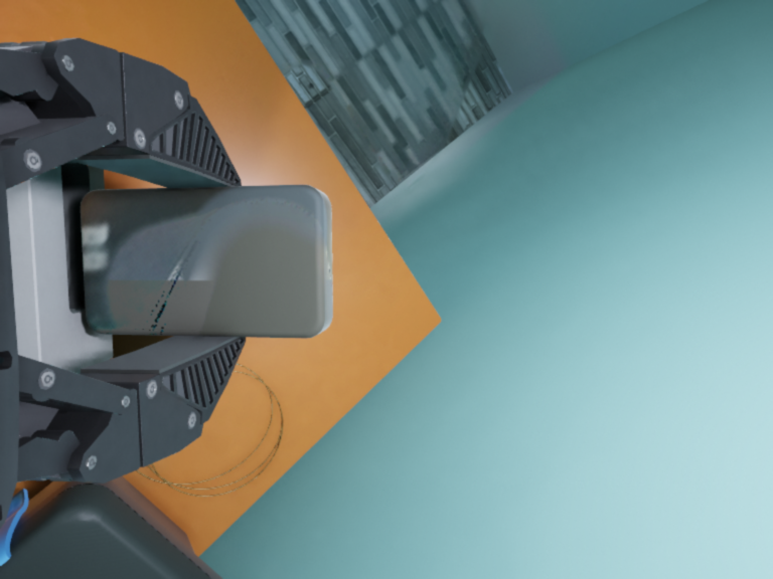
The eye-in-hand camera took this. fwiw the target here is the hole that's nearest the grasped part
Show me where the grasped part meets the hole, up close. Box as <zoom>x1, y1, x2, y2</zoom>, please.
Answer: <zoom>30, 0, 480, 450</zoom>
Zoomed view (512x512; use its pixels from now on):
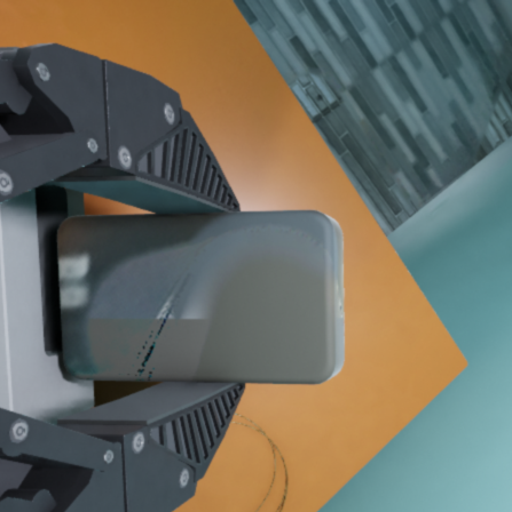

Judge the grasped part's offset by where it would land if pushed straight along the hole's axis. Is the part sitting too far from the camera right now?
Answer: Yes

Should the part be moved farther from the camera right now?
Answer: No

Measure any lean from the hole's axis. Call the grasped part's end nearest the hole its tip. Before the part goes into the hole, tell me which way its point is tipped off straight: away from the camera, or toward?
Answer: Away

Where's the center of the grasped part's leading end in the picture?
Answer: (75, 298)

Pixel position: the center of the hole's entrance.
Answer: (56, 268)

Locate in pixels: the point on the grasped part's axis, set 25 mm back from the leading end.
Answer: (134, 298)

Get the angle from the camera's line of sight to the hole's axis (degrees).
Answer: 64 degrees

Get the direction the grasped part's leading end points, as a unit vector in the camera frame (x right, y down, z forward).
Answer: [-0.99, -0.01, 0.13]

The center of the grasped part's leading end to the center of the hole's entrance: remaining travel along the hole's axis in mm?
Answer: 5.4 mm

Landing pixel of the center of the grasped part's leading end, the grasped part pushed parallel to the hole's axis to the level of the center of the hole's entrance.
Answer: (60, 298)

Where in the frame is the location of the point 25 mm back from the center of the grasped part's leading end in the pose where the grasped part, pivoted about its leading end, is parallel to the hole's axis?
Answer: (143, 297)
